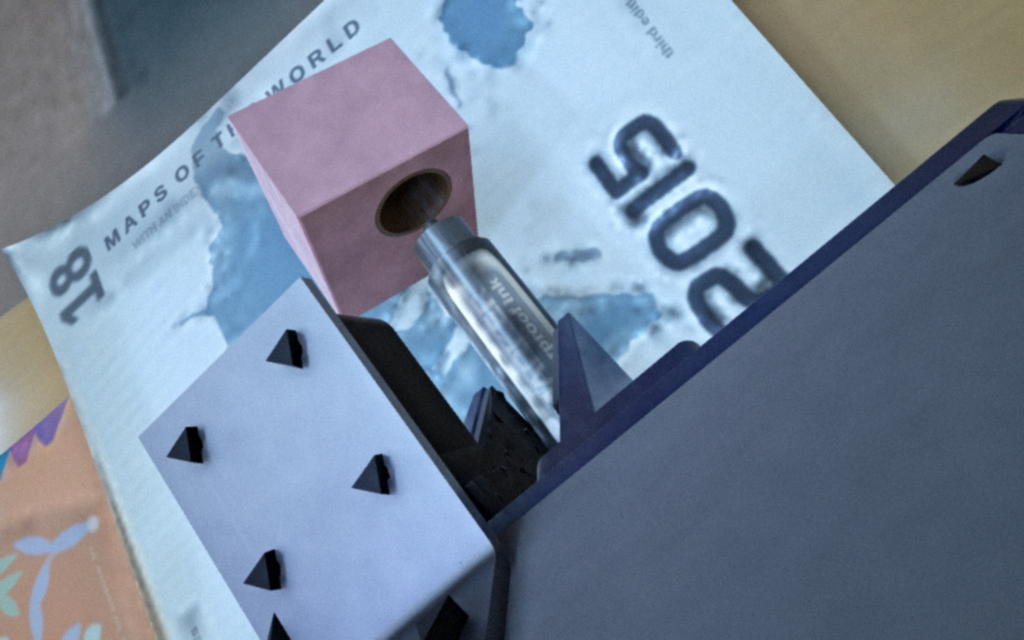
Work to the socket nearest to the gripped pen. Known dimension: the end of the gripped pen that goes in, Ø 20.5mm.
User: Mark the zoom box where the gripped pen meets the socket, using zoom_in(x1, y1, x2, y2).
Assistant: zoom_in(300, 80, 670, 450)
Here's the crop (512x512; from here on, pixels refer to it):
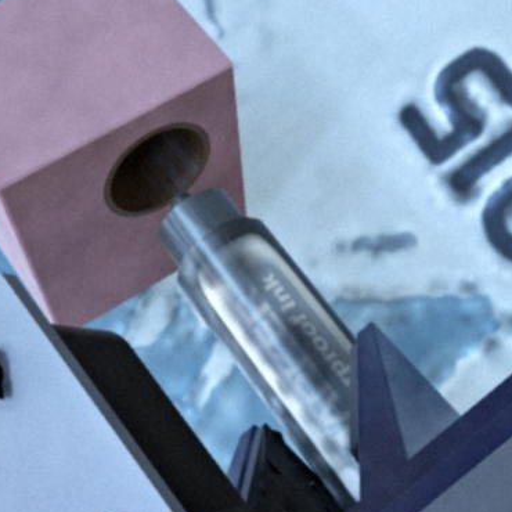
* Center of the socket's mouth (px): [158, 171]
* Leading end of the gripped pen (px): [176, 195]
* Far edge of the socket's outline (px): [176, 194]
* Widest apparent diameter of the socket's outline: 109 px
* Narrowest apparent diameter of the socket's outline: 62 px
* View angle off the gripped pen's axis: 62 degrees
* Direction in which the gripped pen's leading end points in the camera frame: [-0.58, -0.75, 0.31]
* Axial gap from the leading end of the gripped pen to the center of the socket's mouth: 7.0 mm
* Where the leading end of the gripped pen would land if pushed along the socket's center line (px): [157, 171]
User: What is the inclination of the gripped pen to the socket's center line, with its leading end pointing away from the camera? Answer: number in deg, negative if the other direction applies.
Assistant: -5
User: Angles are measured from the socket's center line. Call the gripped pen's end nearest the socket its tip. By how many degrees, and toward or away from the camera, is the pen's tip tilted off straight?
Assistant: 5 degrees, toward the camera.
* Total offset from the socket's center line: 0.2 mm
